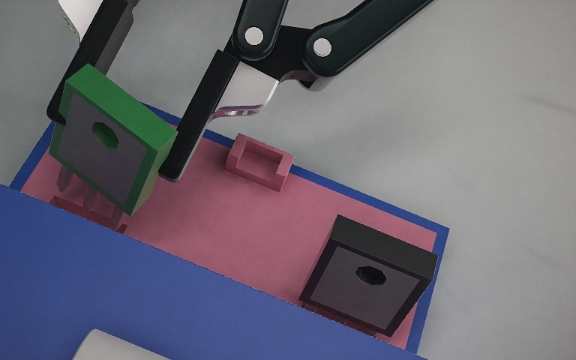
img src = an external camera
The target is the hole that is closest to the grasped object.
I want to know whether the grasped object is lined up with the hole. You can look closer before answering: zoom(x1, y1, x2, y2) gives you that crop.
zoom(0, 70, 190, 260)
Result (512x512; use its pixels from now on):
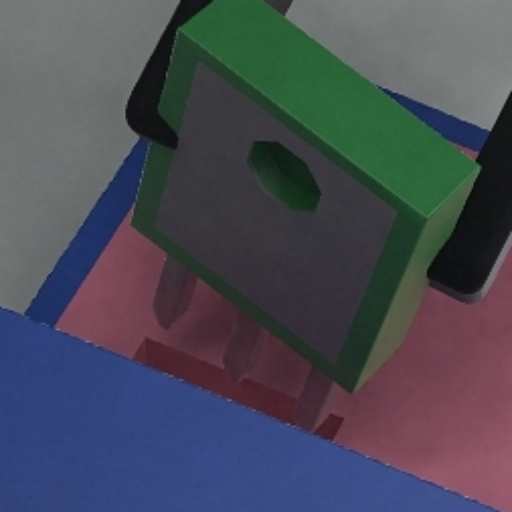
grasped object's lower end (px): [234, 378]
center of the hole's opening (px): [236, 391]
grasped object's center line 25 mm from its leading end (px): [275, 260]
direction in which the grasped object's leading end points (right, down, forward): [-0.36, 0.52, 0.77]
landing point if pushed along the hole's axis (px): [234, 390]
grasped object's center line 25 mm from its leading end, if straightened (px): [236, 261]
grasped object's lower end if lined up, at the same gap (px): [236, 379]
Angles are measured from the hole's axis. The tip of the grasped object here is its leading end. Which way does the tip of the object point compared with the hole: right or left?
Left
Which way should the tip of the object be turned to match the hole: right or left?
Right
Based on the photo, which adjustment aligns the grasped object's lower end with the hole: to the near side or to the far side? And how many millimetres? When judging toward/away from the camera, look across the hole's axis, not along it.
near side, 0.1 mm
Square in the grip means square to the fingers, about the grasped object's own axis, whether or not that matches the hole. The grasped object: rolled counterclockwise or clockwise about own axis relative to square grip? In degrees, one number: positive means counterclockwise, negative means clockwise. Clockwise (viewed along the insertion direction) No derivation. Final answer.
-13
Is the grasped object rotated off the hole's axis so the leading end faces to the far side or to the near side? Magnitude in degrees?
near side, 1°
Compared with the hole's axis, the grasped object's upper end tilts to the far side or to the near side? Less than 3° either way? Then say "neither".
neither
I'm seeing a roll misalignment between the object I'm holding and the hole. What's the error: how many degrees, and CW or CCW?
13° CW
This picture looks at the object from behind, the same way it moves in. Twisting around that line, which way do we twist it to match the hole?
Counterclockwise.
